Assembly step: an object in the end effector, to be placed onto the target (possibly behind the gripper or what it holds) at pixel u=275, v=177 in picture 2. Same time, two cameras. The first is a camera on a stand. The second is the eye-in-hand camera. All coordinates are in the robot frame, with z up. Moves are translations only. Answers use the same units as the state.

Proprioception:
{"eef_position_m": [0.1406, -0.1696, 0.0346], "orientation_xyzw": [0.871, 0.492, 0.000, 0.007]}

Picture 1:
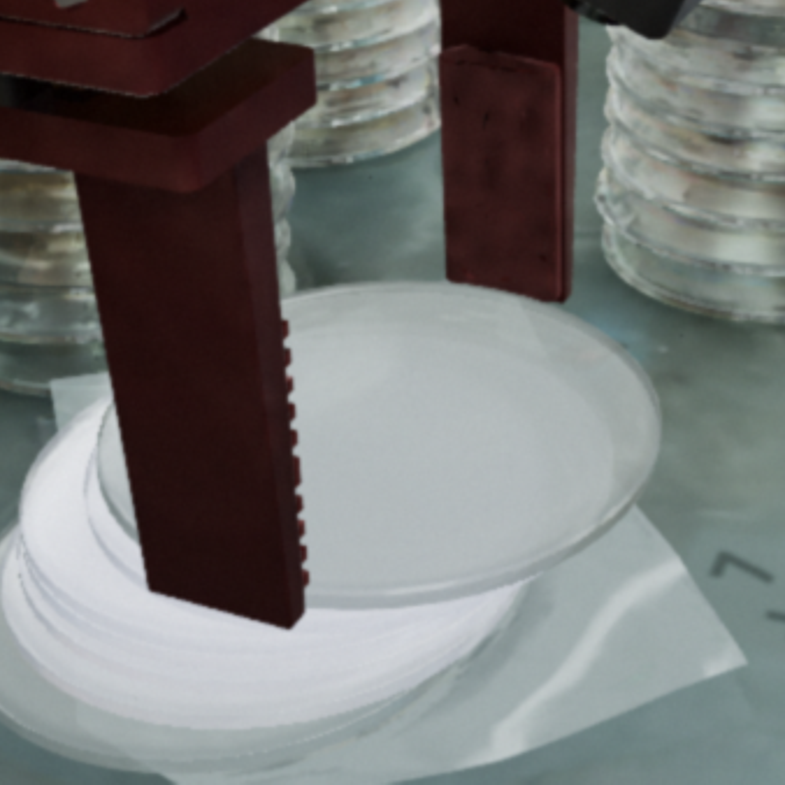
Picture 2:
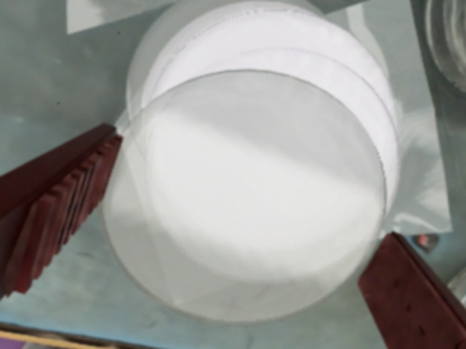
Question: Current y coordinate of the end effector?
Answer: -0.1696 m
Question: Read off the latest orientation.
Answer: [0.871, 0.492, 0.000, 0.007]
